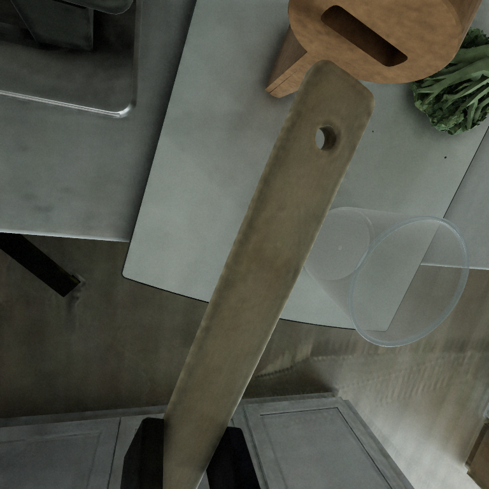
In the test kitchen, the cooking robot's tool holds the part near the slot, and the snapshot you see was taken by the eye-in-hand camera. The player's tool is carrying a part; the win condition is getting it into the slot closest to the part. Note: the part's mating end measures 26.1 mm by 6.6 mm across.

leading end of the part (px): [347, 76]
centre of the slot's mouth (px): [364, 39]
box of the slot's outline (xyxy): [317, 2, 411, 68]
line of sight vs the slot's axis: 61°
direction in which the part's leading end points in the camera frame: [0.39, -0.91, -0.12]
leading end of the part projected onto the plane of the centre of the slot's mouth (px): [362, 42]
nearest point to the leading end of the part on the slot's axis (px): [349, 74]
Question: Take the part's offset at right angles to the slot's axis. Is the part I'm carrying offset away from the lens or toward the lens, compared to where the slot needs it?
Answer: It's offset away from the lens.
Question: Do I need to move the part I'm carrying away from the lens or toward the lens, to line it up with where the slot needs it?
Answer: I need to move it toward the lens.
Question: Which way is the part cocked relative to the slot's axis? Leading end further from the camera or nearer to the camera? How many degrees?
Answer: further, 4°
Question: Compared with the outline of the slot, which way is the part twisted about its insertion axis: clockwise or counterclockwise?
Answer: It's twisted clockwise.
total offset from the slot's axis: 0.2 cm
